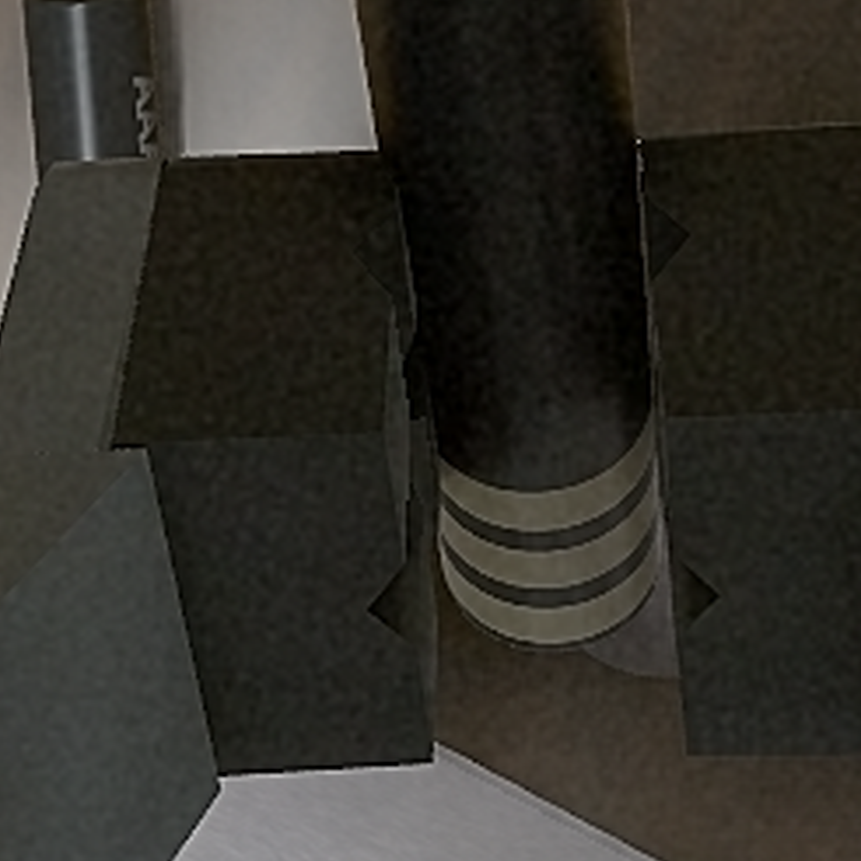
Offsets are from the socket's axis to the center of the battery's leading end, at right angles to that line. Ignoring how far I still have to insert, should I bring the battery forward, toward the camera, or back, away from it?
I should bring it back.
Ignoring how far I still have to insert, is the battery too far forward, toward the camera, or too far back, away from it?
It's too far forward.
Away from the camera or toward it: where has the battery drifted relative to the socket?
Toward it
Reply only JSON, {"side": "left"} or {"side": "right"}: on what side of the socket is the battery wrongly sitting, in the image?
{"side": "left"}
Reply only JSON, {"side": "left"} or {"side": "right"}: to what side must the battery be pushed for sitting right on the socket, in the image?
{"side": "right"}
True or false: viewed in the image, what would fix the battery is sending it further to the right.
True
